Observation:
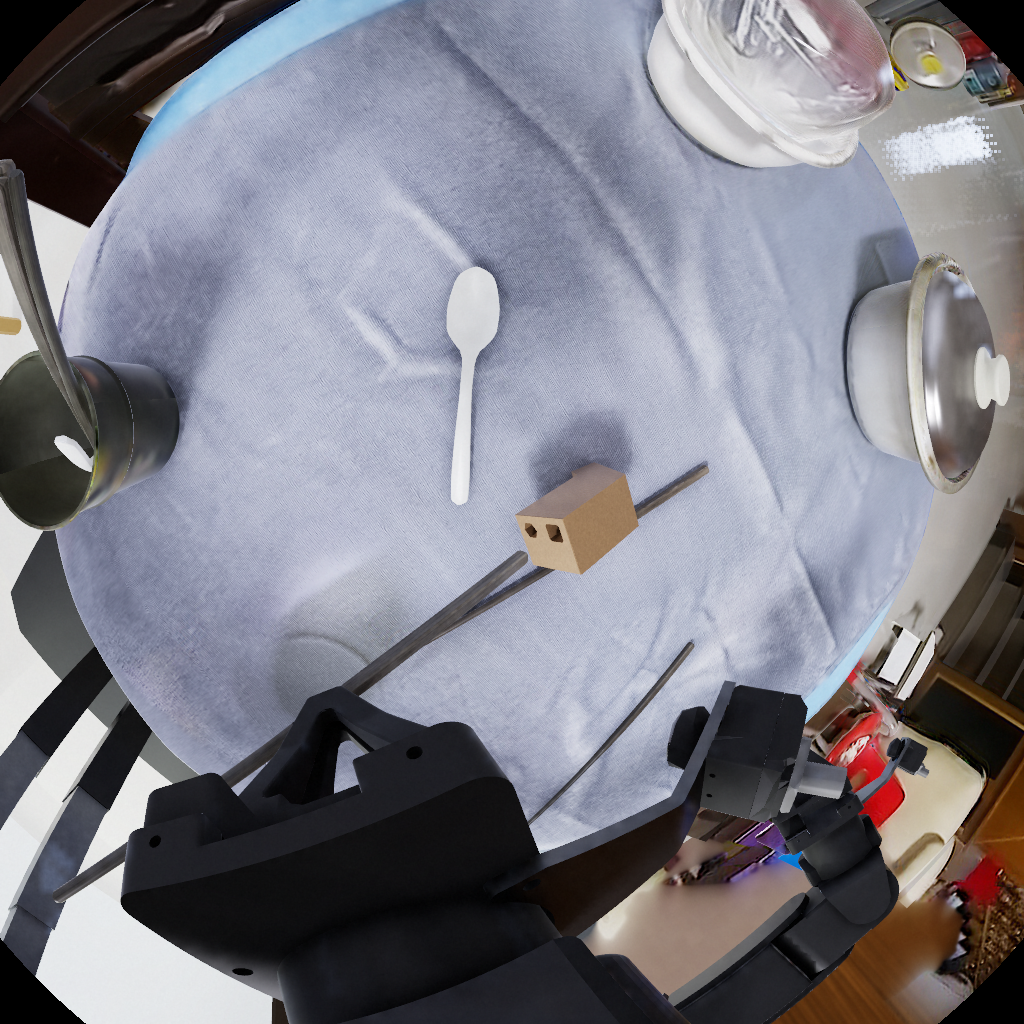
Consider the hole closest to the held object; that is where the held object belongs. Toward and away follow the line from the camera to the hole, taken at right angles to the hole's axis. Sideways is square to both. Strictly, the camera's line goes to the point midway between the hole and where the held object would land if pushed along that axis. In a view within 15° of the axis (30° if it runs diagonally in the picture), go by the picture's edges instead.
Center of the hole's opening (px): (554, 533)
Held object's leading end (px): (524, 555)
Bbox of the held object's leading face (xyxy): [519, 548, 529, 561]
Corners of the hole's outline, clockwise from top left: (544, 523), (558, 525), (564, 543), (550, 541)
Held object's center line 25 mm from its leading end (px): (493, 580)
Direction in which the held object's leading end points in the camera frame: [0.59, -0.40, 0.70]
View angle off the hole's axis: 55°
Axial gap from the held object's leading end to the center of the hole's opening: 27 mm
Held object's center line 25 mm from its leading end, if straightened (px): (487, 581)
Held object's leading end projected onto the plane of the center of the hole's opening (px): (560, 529)
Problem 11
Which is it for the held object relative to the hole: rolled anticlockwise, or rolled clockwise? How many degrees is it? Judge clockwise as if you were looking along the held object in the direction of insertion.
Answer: Can't tell exactly from this view: somewhere between 48° clockwise and 12° clockwise. A closer look or another angle would help.
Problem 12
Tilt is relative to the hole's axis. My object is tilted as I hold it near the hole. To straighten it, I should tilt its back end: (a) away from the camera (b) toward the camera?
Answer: a
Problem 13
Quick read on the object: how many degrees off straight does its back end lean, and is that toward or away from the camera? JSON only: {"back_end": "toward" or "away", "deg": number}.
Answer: {"back_end": "toward", "deg": 12}
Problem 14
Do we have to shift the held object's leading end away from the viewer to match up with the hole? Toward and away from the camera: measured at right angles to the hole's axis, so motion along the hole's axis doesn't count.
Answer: Yes
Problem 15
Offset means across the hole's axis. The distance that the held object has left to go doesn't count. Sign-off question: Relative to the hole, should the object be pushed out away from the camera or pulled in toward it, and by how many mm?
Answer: Out away from the camera, 7 mm
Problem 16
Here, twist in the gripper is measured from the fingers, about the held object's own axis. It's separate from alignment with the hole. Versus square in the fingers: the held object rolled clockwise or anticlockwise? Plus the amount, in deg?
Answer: Unclear from this view: somewhere between 28° clockwise and 9° anticlockwise. I'd look again from closer, or from another side.
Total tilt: 13°
